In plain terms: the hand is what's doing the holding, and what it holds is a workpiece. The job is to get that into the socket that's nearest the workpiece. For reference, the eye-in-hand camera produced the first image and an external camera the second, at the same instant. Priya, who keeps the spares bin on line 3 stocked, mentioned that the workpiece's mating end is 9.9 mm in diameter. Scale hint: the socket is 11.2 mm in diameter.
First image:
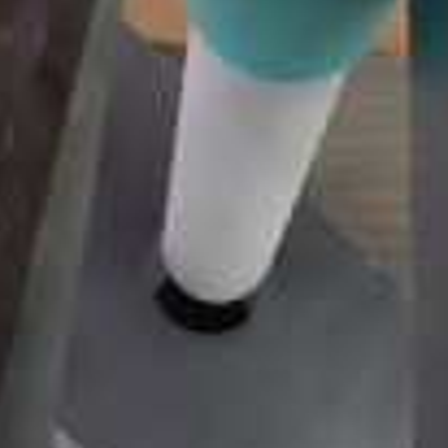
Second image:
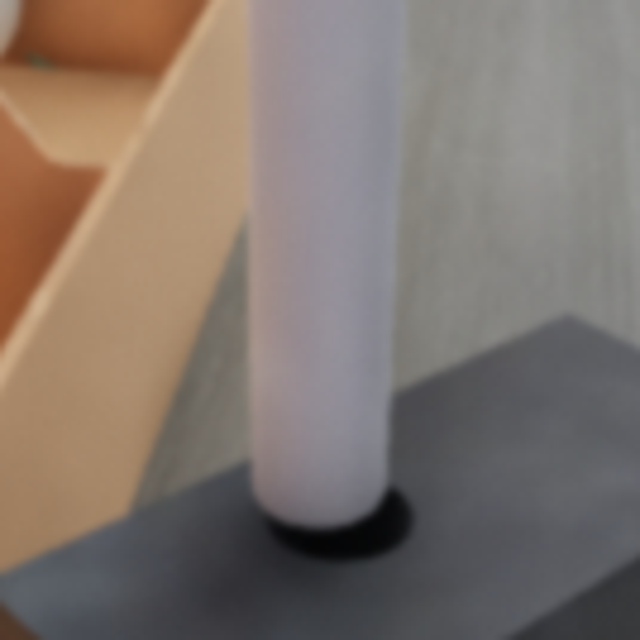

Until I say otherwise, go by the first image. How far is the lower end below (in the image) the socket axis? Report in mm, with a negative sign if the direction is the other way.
-1.6
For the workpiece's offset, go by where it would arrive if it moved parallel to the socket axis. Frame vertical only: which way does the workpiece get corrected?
Toward the bottom
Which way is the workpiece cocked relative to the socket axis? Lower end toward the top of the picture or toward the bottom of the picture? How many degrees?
1° down
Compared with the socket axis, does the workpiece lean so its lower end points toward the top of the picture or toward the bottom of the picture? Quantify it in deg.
1° down
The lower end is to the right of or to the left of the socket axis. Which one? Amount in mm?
0.5 mm right
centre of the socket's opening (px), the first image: (211, 266)
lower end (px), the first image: (217, 245)
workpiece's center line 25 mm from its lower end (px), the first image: (232, 187)
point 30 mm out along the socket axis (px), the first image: (226, 203)
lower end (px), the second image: (319, 495)
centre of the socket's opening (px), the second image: (339, 515)
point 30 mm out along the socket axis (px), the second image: (352, 142)
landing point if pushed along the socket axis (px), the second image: (318, 509)
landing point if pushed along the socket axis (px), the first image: (217, 247)
